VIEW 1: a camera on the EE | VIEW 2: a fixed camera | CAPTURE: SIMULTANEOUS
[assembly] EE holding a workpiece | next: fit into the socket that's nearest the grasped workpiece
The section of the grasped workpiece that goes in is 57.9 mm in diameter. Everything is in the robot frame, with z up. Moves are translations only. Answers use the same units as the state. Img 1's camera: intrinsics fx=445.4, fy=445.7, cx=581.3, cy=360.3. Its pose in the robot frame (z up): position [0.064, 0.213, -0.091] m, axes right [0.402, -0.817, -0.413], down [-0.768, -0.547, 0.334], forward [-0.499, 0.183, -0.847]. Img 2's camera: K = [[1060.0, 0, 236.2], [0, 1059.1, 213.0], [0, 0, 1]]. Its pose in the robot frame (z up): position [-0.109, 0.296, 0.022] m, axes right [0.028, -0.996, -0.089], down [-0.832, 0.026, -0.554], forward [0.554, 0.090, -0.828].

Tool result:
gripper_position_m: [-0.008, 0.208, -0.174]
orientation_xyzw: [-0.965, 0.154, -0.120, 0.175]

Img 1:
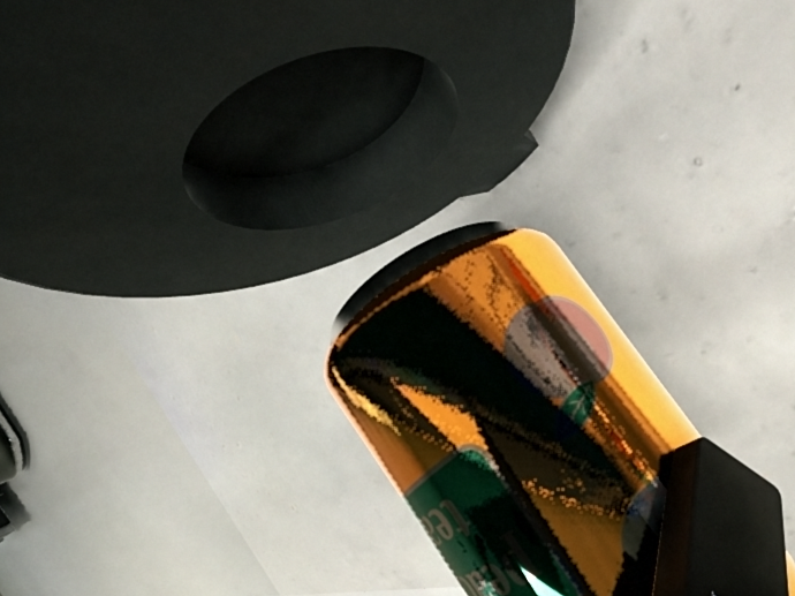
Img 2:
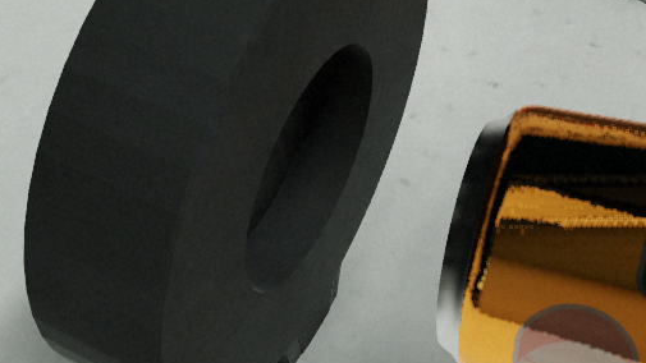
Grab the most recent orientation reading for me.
[-0.965, 0.154, -0.120, 0.175]
